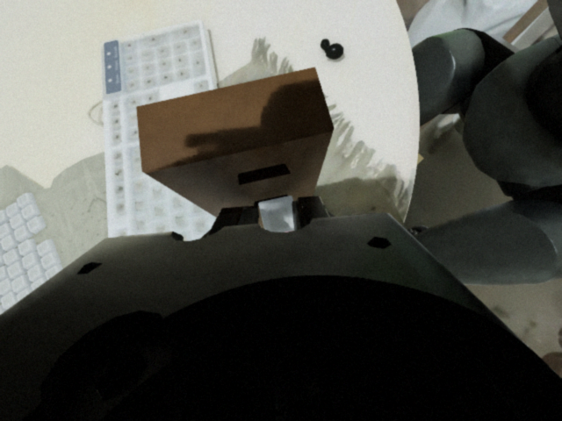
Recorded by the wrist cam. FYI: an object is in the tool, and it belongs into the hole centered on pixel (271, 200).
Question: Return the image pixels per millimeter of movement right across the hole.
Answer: 2.0
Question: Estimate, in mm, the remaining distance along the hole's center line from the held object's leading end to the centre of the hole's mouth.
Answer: 3.8 mm
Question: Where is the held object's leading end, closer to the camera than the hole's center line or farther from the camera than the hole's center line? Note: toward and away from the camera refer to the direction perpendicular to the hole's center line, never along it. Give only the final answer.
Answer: Closer
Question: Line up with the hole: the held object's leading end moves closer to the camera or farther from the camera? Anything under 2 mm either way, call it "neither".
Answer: Farther
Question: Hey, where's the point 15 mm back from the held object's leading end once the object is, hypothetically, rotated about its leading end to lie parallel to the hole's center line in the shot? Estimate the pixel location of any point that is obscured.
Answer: [282, 232]
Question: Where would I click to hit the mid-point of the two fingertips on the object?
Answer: [277, 208]
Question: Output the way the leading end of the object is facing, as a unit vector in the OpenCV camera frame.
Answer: [-0.21, -0.95, -0.21]
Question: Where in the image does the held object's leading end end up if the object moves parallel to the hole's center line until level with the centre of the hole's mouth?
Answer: [273, 192]
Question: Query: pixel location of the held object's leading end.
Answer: [275, 199]
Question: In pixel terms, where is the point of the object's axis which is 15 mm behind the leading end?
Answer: [281, 230]
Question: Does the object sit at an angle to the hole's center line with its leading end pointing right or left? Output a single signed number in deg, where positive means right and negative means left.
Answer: 0
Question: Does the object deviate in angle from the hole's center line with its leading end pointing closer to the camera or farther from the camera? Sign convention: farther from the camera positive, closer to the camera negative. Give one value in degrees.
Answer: -26
